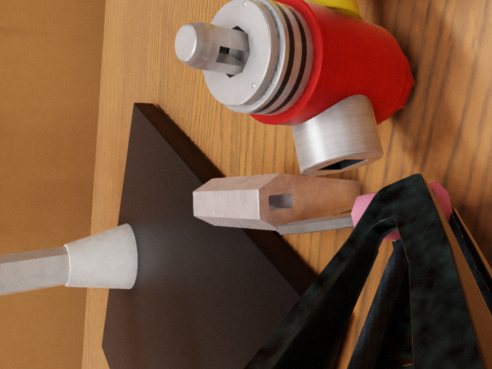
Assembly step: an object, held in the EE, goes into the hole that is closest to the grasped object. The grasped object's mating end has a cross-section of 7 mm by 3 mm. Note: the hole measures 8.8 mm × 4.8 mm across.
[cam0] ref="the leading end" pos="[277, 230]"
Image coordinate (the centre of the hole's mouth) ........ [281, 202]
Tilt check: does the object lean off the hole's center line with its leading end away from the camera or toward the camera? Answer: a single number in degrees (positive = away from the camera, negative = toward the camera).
-6
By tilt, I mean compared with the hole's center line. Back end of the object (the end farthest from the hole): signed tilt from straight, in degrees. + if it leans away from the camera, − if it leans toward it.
6°
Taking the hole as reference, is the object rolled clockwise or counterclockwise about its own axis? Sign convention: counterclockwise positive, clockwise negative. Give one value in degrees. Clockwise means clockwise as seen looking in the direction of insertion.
8
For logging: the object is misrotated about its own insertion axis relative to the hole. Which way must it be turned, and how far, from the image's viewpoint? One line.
clockwise 8 degrees
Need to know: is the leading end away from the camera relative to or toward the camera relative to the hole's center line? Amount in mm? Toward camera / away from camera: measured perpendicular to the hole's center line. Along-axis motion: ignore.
1 mm toward
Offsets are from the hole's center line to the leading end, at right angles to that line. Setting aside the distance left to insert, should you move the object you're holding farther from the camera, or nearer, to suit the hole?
Farther
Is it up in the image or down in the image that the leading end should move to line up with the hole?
Up
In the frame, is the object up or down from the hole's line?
It's down from the line in the frame.
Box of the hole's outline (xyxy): [268, 193, 293, 211]
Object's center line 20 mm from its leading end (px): [320, 224]
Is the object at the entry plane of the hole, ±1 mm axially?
Yes
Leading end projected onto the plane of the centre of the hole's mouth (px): [276, 230]
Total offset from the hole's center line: 9 mm
